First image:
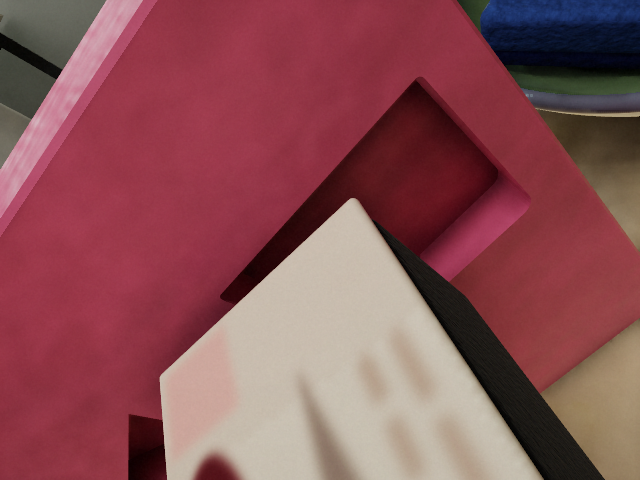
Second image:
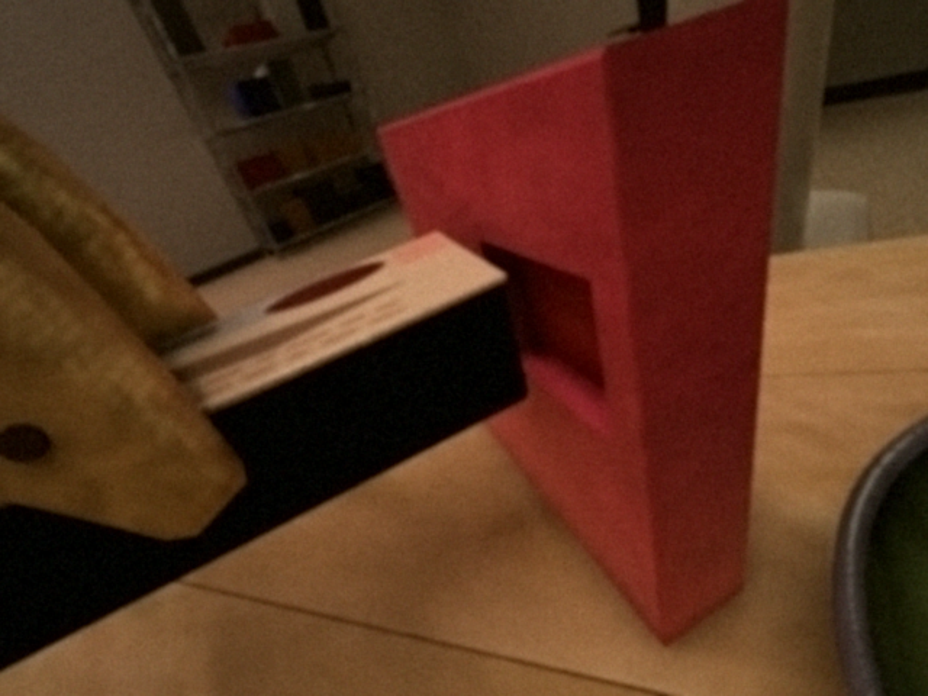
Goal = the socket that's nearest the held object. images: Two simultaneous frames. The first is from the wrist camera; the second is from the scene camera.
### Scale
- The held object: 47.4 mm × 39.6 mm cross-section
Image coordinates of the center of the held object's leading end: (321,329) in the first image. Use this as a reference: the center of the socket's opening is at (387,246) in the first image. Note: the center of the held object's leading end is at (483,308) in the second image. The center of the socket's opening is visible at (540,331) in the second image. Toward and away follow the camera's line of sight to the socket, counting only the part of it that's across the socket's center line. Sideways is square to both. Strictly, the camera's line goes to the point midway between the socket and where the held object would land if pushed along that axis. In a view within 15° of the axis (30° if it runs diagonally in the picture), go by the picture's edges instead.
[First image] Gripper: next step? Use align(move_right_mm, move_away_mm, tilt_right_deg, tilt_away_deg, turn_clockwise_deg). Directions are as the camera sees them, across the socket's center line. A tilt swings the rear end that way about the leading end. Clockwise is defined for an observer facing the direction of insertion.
align(18.9, -3.5, 1, -1, -4)

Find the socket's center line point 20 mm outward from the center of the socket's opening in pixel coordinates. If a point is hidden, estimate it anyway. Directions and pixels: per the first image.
(438,320)

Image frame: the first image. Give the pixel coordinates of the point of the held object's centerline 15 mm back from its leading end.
(349,396)

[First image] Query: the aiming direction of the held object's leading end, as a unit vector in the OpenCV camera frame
[-0.31, -0.61, 0.73]

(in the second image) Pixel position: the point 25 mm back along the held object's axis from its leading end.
(406,343)

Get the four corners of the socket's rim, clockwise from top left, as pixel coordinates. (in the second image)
(479,239), (589,279), (614,444), (512,360)

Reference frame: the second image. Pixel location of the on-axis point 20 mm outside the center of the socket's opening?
(475,363)

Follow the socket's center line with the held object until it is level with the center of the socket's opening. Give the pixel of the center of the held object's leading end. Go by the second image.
(504,298)

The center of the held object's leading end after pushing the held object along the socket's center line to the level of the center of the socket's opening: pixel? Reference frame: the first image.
(309,302)

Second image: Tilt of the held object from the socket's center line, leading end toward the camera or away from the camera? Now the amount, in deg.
1° toward
